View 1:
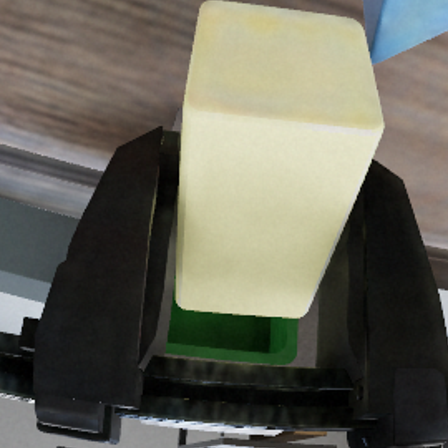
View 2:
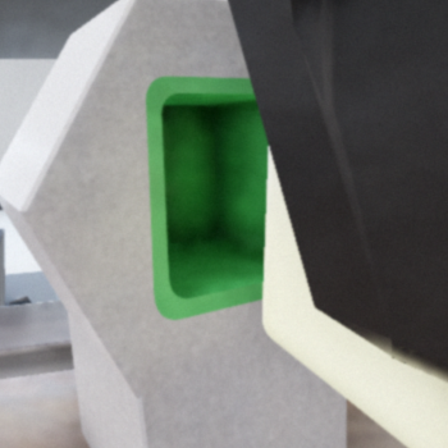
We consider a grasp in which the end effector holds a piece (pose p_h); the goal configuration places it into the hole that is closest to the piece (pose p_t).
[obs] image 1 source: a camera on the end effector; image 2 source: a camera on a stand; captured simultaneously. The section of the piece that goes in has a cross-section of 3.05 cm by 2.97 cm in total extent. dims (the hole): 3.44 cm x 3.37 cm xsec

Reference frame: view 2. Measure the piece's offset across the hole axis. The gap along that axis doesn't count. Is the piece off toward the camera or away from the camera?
toward the camera
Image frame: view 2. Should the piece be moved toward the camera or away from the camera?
away from the camera
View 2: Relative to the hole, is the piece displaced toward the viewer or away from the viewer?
Toward the viewer
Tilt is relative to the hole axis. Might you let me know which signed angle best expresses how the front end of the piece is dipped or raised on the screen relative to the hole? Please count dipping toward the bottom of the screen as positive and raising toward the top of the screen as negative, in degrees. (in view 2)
-9°
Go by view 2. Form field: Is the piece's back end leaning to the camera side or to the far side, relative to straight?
The back end leans 3° to the far side.
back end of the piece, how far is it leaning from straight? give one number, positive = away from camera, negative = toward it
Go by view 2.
+3°
